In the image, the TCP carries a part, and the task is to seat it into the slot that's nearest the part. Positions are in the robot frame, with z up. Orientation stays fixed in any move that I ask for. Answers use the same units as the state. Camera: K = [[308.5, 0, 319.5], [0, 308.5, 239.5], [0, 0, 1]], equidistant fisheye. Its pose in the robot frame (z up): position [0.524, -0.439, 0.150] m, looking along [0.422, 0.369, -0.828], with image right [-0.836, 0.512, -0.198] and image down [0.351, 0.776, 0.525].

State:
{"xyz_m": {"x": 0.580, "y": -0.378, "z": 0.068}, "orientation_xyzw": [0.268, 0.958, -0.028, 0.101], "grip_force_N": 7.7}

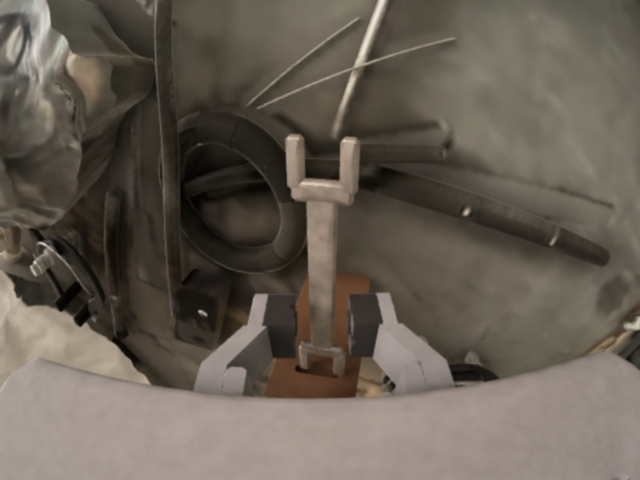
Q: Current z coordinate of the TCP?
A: 0.068

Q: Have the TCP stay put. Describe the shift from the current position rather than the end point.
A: {"x": 0.000, "y": 0.000, "z": 0.000}

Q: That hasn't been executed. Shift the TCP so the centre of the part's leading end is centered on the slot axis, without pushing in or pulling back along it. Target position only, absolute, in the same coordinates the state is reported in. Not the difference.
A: {"x": 0.582, "y": -0.379, "z": 0.068}
